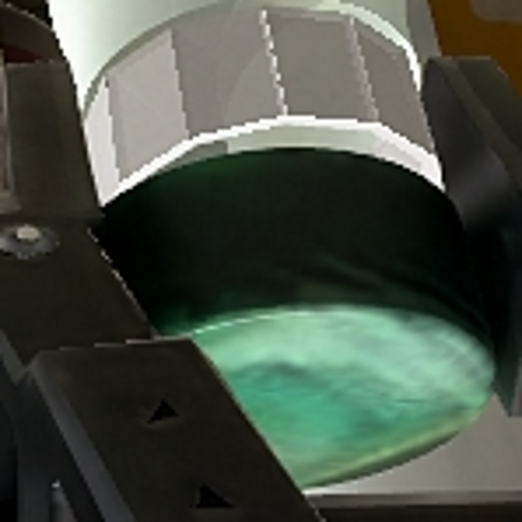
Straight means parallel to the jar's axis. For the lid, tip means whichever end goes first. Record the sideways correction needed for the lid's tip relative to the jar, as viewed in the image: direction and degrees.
Left, 2°
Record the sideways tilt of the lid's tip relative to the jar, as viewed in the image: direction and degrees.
Right, 2°
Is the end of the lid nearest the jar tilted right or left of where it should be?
right
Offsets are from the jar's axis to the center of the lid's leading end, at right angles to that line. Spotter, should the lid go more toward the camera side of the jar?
Yes
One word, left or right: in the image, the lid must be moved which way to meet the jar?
right
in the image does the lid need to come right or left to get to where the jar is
right
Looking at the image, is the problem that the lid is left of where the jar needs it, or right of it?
It's left of it.
